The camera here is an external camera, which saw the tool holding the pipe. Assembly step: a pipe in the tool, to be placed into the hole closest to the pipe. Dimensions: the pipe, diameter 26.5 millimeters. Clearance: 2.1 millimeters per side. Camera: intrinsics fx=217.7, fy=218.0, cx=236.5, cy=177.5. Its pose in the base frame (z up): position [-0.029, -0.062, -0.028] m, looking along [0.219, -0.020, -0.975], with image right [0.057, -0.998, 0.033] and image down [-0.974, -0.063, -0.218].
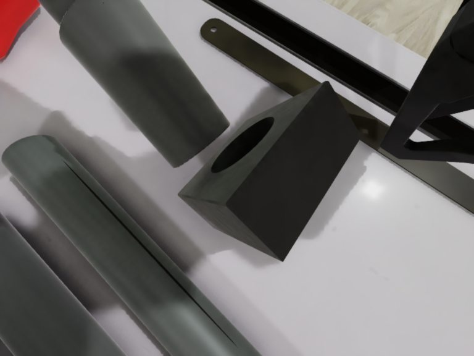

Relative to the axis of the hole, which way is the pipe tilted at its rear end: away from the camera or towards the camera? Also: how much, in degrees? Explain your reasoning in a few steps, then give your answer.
If it were straight, the pipe would be seen about 83° from end-on
It's seen about 85° from end-on
Its rear end leans 85 - 83 = 2° away from the camera, so its leading end points towards the camera
So: 2° away
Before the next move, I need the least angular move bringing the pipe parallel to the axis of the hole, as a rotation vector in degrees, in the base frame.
[0, -2, 4]
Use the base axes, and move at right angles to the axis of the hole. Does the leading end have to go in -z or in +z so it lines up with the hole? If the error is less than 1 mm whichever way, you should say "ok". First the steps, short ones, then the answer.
Move right ≈ 11.2 mm, along [0.68, -0.70, 0.22]
Move away from the camera ≈ -0.4 mm, along [0.47, 0.18, -0.87]
z: 11.2 × 0.22 + -0.4 × -0.87 = 2.8 mm
So: +z
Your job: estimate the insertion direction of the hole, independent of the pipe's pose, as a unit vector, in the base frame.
[-0.57, -0.69, -0.45]
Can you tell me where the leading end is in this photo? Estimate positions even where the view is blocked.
(202, 145)
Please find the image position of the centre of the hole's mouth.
(240, 144)
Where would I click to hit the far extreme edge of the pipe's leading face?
(201, 142)
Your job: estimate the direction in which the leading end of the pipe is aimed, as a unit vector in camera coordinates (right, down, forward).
[0.60, 0.75, 0.29]
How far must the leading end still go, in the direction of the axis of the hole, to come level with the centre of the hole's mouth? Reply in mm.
9.3 mm
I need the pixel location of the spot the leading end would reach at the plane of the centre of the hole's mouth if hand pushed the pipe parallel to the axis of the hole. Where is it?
(218, 163)
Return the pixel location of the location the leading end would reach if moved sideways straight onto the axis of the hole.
(224, 125)
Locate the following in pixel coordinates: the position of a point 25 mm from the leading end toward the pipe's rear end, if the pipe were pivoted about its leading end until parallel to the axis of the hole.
(149, 90)
